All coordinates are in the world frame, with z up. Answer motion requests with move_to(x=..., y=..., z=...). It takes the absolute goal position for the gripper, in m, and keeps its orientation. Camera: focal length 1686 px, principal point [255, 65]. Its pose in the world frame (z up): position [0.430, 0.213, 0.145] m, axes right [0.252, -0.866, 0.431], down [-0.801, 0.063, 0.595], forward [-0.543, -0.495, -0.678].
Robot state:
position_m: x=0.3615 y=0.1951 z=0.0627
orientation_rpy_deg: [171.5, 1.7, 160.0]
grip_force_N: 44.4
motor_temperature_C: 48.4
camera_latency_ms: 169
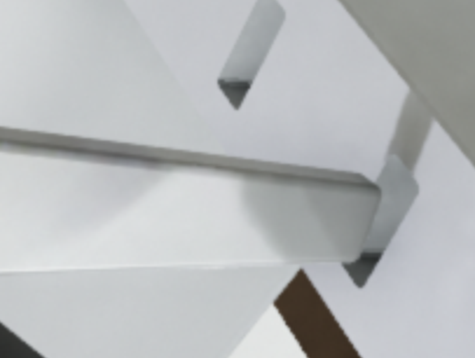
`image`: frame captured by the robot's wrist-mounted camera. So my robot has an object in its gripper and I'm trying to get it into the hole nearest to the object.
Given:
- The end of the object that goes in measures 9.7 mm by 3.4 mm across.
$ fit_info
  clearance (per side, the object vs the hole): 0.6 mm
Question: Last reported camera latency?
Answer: 169 ms

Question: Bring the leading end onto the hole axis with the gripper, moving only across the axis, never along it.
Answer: move_to(x=0.3611, y=0.1952, z=0.0627)

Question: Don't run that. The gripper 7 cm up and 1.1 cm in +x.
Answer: move_to(x=0.3725, y=0.1951, z=0.1327)
